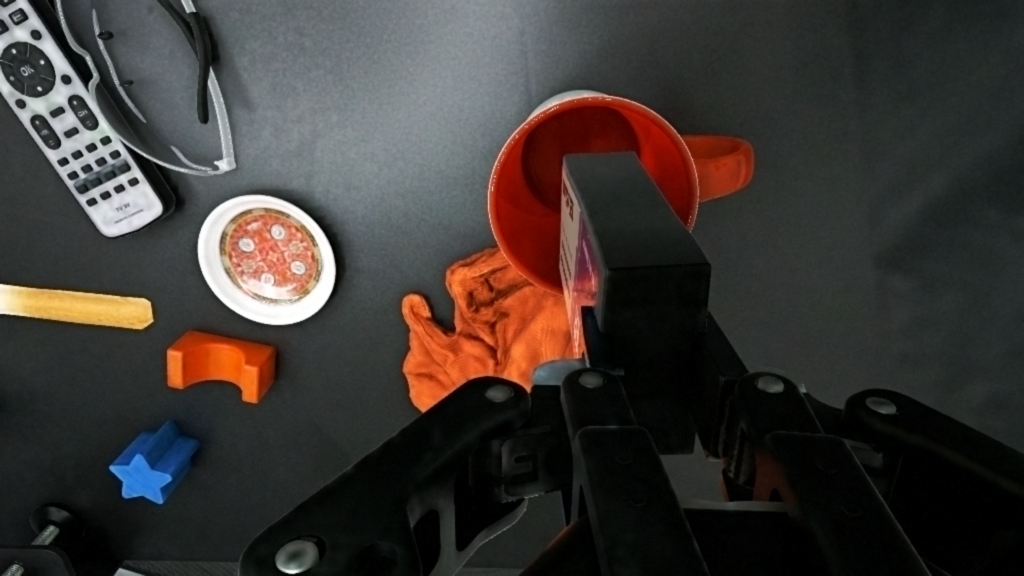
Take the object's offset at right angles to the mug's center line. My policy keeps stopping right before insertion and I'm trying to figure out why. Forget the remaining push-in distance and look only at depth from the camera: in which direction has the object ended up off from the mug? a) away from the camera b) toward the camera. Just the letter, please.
a

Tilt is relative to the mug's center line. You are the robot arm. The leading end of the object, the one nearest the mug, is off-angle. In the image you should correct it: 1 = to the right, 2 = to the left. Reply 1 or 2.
1

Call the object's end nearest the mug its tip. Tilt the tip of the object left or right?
Right

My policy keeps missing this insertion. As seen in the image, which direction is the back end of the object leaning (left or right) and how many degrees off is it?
Right, 2 degrees
